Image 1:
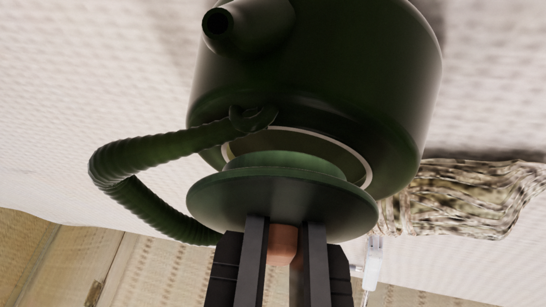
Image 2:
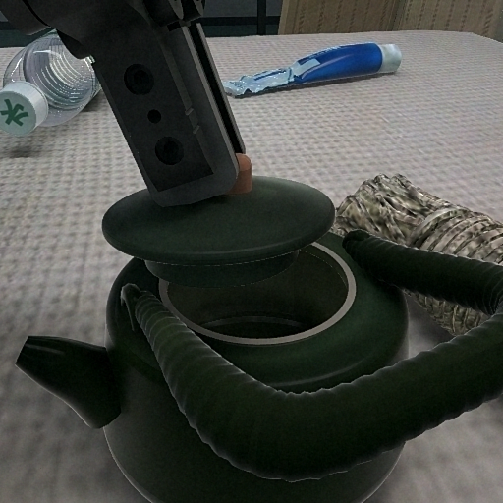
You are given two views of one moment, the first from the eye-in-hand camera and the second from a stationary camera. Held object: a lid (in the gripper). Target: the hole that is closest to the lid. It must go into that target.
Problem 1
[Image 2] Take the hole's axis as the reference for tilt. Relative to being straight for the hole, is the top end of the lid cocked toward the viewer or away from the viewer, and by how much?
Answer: Away from the viewer, 7.7°
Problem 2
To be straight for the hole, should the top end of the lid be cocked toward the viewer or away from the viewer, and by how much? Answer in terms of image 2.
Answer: Toward the viewer, 7.7°
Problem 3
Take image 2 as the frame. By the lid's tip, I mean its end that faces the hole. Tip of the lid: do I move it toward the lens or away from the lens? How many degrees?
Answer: Away from the lens, 7.7°
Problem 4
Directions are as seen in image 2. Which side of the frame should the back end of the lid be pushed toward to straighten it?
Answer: Right
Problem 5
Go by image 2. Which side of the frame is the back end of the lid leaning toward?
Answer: Left
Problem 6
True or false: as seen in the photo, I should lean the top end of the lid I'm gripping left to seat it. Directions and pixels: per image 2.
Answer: False
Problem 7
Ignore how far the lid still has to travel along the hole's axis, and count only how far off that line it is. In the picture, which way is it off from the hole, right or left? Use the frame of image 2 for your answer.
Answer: left
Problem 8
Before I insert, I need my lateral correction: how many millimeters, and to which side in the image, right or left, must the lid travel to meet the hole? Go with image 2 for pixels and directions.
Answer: 9.9 mm, right
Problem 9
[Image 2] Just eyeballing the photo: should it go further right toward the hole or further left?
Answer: It should go further right.
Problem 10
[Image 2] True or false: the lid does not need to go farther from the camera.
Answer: False
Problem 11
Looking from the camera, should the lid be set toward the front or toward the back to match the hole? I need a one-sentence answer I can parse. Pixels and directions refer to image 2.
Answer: It should be set toward the back.
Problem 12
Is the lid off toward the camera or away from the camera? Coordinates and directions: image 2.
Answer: toward the camera
